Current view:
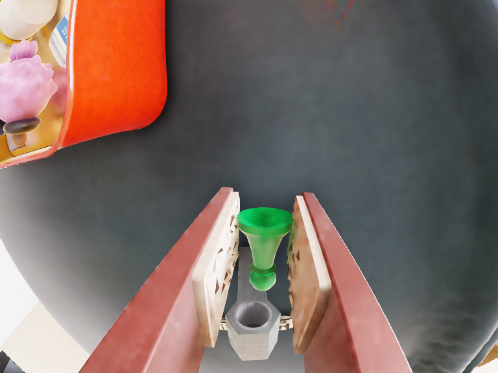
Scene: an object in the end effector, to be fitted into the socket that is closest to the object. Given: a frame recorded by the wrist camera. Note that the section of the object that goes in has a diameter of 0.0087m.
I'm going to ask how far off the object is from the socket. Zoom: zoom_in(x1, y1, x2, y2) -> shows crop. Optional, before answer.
zoom_in(200, 200, 350, 350)
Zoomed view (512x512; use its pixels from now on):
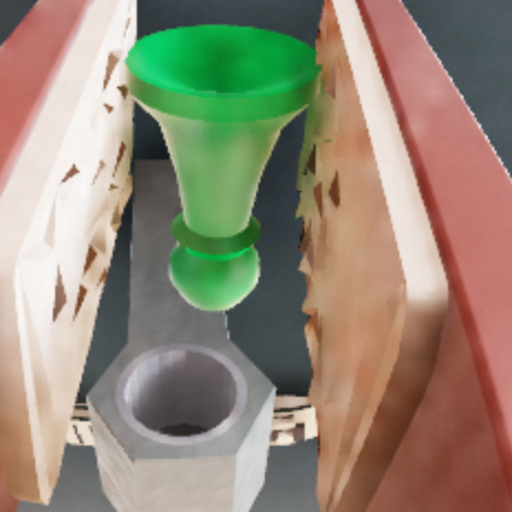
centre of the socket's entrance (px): (181, 391)
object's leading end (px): (212, 298)
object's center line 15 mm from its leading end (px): (218, 172)
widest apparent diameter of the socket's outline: 113 px
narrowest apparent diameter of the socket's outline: 86 px
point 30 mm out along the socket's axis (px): (176, 180)
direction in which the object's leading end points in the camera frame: [-0.01, 0.97, 0.23]
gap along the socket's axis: 12.3 mm
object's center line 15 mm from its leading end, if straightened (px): (214, 184)
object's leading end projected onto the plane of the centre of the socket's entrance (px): (211, 371)
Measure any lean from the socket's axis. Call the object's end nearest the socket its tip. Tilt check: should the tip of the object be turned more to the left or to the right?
right
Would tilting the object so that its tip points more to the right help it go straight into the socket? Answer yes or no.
yes
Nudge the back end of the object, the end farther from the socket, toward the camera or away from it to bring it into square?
Toward the camera
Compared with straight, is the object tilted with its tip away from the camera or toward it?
It's tilted with its tip toward the camera.
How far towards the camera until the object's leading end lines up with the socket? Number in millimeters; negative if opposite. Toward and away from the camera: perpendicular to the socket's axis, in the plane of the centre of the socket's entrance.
2.9
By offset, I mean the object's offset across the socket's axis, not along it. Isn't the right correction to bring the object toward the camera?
Yes
